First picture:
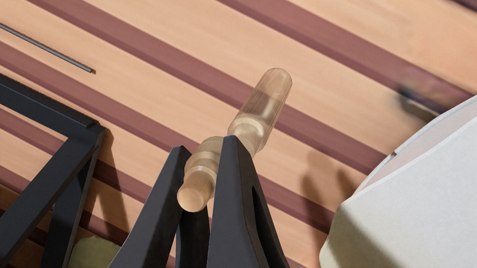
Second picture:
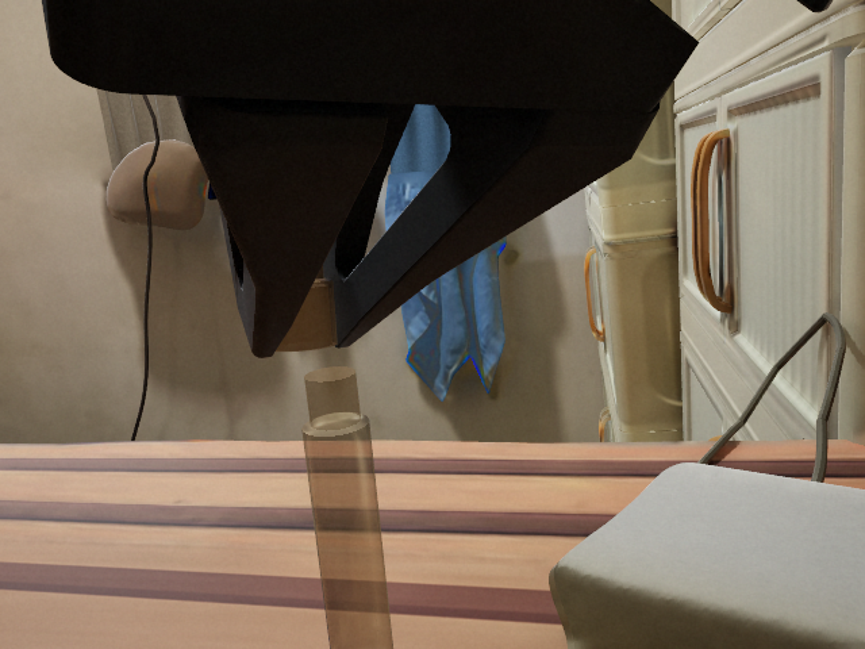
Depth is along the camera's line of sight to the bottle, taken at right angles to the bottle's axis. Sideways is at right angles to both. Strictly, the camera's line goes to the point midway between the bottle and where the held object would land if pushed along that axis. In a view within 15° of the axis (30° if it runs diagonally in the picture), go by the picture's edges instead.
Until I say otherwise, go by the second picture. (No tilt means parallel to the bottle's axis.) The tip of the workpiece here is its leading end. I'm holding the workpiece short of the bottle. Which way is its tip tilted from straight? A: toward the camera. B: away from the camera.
A

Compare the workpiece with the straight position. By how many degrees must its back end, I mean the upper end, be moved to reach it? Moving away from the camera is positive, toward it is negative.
-6°

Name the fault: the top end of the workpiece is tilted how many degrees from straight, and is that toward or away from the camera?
6 degrees away from the camera

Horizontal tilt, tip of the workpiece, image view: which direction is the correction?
Right

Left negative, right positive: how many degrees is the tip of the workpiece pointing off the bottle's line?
-3°

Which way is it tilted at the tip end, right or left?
left

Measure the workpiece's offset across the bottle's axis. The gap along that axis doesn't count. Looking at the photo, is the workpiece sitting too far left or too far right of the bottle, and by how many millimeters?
Too far left, 5 mm

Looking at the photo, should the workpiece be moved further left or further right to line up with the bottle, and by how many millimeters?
Further right, 5 mm
